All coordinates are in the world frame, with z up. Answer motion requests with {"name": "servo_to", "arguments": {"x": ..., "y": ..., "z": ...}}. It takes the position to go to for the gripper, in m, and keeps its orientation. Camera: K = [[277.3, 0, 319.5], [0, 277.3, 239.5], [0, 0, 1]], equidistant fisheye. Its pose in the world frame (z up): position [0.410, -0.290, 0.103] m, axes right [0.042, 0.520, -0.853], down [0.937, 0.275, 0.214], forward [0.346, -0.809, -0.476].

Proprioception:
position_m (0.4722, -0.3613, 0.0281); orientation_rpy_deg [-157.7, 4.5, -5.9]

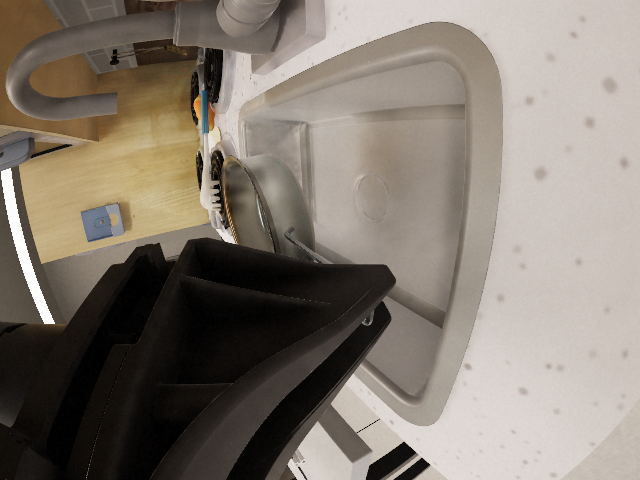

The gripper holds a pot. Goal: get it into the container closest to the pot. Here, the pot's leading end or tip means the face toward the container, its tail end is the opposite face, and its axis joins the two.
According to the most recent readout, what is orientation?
[-157.7, 4.5, -5.9]
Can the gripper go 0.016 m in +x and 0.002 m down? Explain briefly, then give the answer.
Now at (0.4722, -0.3613, 0.0281)
Move by (0.0160, 0.0000, -0.0020)
x: 0.4722 + 0.0160 = 0.4882
y: -0.3613 + 0.0000 = -0.3613
z: 0.0281 - 0.0020 = 0.0261
So: {"name": "servo_to", "arguments": {"x": 0.4882, "y": -0.3613, "z": 0.0261}}
